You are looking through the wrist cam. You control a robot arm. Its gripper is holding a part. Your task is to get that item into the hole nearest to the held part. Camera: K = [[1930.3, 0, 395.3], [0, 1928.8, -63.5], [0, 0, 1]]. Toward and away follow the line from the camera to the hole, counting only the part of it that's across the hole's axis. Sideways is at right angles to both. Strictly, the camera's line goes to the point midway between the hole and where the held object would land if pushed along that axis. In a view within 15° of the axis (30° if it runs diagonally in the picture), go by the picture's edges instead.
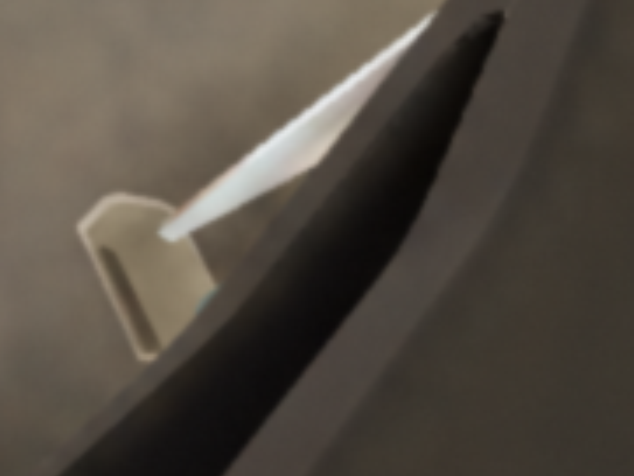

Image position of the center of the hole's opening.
[158, 283]
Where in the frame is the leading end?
[184, 271]
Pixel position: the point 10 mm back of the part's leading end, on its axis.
[232, 240]
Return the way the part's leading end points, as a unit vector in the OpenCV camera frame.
[-0.47, 0.39, 0.79]
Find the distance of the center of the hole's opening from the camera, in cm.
17.0 cm
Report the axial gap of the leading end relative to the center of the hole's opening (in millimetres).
5
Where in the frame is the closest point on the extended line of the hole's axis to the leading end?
[180, 271]
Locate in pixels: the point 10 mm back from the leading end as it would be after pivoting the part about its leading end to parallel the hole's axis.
[229, 248]
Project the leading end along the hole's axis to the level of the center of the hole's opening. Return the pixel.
[162, 283]
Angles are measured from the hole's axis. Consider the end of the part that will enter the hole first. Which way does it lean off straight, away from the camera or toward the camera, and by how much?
Toward the camera, 3°
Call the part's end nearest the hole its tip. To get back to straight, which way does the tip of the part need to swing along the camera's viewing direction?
Away from the camera
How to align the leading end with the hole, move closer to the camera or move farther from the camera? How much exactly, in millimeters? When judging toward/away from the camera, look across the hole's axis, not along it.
0 mm
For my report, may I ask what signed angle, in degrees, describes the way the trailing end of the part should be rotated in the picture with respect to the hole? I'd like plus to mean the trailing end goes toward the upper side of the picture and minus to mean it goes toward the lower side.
-2°
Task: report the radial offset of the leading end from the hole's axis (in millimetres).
0
